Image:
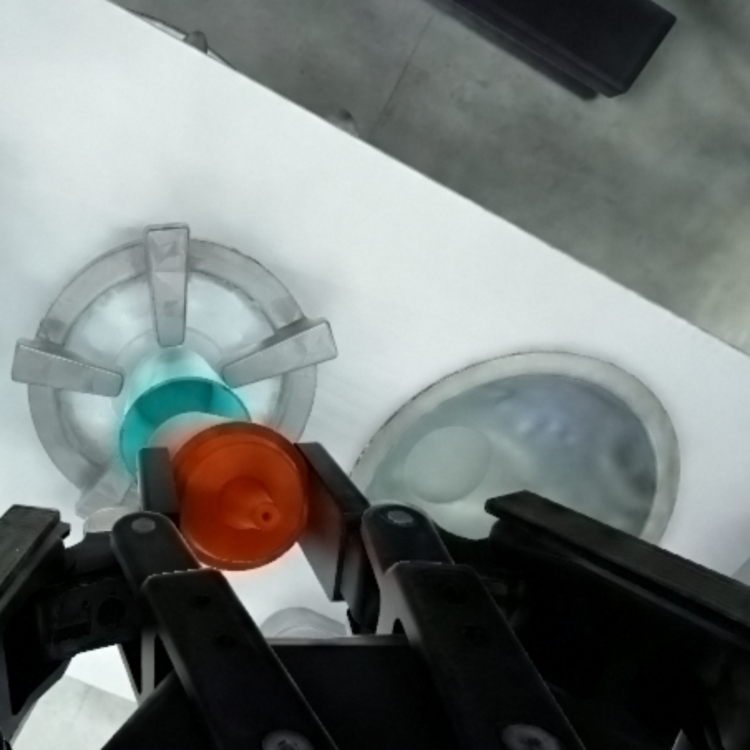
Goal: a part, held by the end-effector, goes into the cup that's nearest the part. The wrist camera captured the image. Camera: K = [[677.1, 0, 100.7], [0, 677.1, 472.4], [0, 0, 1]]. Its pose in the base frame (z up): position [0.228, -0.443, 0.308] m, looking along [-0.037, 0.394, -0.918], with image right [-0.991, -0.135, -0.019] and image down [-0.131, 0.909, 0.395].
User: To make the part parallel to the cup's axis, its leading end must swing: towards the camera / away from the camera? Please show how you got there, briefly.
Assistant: If it were straight, the part would be seen about 23° from end-on
It's seen about 10° from end-on
Its back end leans 23 - 10 = 13° towards the camera, so its leading end points away from the camera
Answer: towards

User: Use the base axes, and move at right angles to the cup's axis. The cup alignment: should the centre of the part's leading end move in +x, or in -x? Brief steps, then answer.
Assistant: Move right ≈ -0.6 mm, along [-0.91, -0.42, 0.00]
Move away from the camera ≈ -5.6 mm, along [-0.42, 0.91, 0.00]
x: -0.6 × -0.91 + -5.6 × -0.42 = 2.9 mm
Answer: +x

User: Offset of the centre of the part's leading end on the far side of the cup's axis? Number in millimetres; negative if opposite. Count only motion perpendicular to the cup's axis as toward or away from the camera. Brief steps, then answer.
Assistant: Leading end at (193, 461), cup at (186, 442)
Gap along the axis ≈ 4.7 mm
Pushed straight in, it lands at (192, 456)
Its miss has a component of 14.4 px away from the camera
Scale that way ≈ 2.58 px/mm
Offset = 14.4 / 2.58 = 5.6 mm
Answer: 5.6

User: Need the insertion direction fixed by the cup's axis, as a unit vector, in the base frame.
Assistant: [0.00, 0.00, -1.00]

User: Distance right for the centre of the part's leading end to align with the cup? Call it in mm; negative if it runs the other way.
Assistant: -0.6

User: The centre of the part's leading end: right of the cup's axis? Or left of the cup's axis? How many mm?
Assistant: right, 0.6 mm

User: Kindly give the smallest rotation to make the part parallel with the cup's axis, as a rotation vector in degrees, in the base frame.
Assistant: [-13, -3, 0]

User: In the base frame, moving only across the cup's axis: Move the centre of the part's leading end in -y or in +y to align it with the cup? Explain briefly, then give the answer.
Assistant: Move right ≈ -0.6 mm, along [-0.91, -0.42, 0.00]
Move away from the camera ≈ -5.6 mm, along [-0.42, 0.91, 0.00]
y: -0.6 × -0.42 + -5.6 × 0.91 = -4.8 mm
Answer: -y
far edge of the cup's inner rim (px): (202, 498)
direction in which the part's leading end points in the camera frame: [0.04, -0.17, 0.98]
